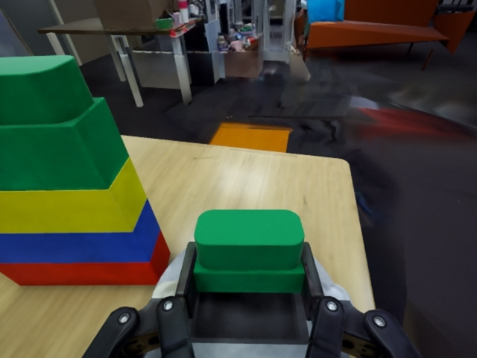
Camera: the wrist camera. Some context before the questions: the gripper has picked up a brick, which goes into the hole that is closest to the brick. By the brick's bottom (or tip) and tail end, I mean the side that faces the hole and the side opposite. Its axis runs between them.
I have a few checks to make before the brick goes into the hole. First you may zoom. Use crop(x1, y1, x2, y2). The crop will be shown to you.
crop(160, 178, 340, 358)
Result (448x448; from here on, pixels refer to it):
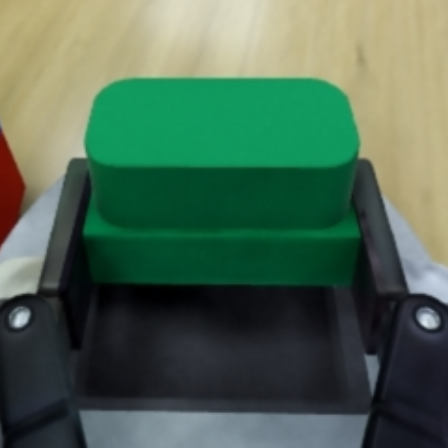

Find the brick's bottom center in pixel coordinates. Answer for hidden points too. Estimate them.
[220, 228]

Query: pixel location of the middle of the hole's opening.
[210, 321]

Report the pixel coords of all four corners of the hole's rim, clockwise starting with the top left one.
[93, 255], [328, 256], [350, 401], [71, 396]

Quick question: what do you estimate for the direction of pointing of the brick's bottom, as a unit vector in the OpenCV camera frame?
[0.03, 0.84, 0.54]

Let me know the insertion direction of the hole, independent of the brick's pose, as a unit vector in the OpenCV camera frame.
[0.03, 0.75, 0.66]

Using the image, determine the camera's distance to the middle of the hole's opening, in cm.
16.9 cm

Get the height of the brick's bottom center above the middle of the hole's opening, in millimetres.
16

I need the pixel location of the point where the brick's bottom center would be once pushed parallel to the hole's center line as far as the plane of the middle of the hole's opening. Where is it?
[221, 255]

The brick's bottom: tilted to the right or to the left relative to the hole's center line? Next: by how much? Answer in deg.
0°

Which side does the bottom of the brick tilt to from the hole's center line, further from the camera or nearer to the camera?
Nearer

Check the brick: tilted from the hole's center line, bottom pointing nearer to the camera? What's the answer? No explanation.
Yes

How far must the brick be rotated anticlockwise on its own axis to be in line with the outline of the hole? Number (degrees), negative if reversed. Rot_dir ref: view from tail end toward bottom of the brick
0

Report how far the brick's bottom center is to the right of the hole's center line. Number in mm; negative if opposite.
3

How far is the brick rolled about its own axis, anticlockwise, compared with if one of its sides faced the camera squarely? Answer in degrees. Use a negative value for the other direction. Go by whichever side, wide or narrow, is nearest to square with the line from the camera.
0

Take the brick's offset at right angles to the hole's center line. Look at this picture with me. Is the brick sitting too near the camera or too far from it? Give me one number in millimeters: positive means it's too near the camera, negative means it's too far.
-17 mm

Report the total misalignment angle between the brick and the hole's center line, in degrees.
9
